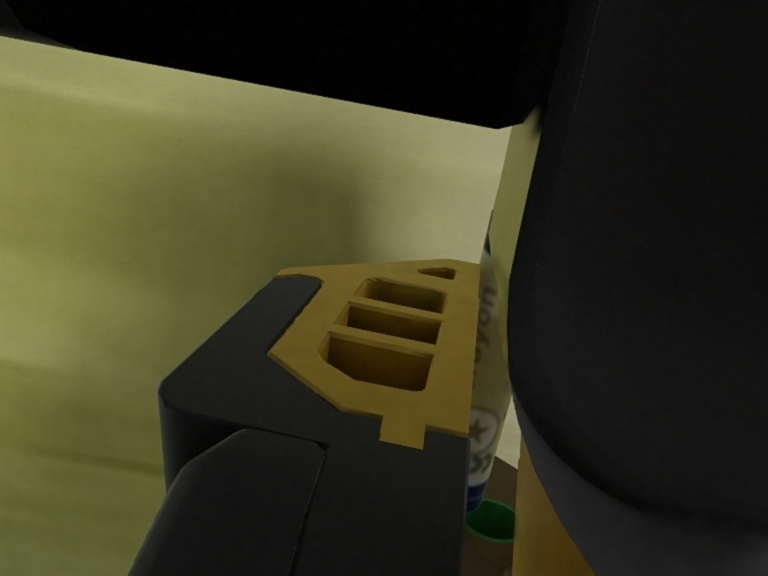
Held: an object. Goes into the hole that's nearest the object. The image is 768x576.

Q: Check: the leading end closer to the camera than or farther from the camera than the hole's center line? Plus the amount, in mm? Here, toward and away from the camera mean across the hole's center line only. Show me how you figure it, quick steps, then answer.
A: Leading end at (452, 498), hole at (491, 519)
Gap along the axis ≈ 3.9 mm
Pushed straight in, it lands at (448, 516)
Its miss has a component of 10.5 px closer to the camera
Scale that way ≈ 3.0 px/mm
Offset = 10.5 / 3.0 = 3.5 mm
Answer: 3.5 mm closer

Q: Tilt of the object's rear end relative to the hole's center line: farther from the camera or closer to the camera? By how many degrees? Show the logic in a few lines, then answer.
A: Leading end at (452, 498)
30 mm back along its center line: (488, 361)
If it were straight, that would be at (489, 350)
The difference has a component of 9.4 px closer to the camera
At about 2.13 px/mm, that's 9.4 / 2.13 = 4.4 mm
Its rear end leans asin(4.4 / 30) = 8° that way, so its leading end points farther from the camera
Answer: 8° closer

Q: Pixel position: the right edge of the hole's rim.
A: (522, 528)

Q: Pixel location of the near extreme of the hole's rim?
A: (488, 536)

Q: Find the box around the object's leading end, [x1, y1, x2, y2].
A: [425, 480, 479, 518]

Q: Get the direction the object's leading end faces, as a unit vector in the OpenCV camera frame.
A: [-0.16, 0.88, 0.44]

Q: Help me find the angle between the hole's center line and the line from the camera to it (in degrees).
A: 58
